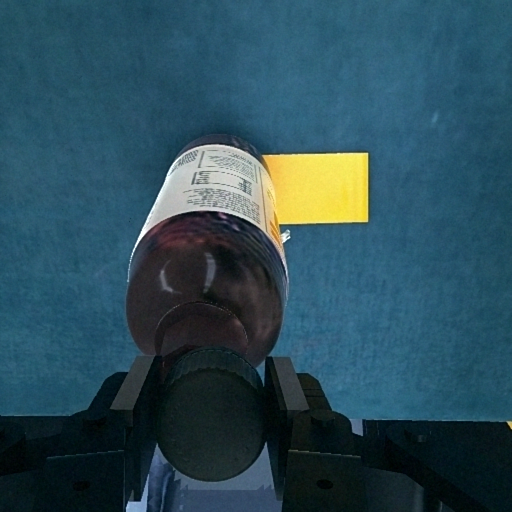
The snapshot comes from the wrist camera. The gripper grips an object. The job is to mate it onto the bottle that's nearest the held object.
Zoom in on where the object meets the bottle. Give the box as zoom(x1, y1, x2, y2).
zoom(110, 290, 300, 480)
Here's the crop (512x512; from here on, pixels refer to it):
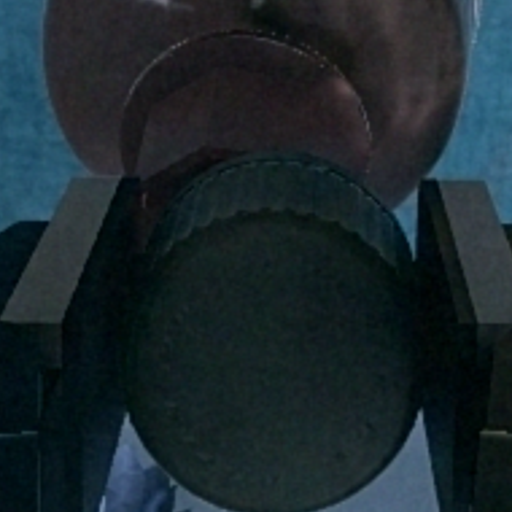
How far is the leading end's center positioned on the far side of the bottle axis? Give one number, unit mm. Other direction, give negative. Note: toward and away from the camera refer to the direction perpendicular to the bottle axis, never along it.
1.9
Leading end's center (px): [279, 292]
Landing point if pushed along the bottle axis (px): [281, 259]
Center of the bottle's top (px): [232, 241]
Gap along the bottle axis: 5.4 mm
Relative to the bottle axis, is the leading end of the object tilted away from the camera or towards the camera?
Away
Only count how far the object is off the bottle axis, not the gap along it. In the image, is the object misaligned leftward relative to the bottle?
No
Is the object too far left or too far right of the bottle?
right
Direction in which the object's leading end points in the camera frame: [-0.05, -0.11, 0.99]
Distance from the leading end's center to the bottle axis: 5.8 mm
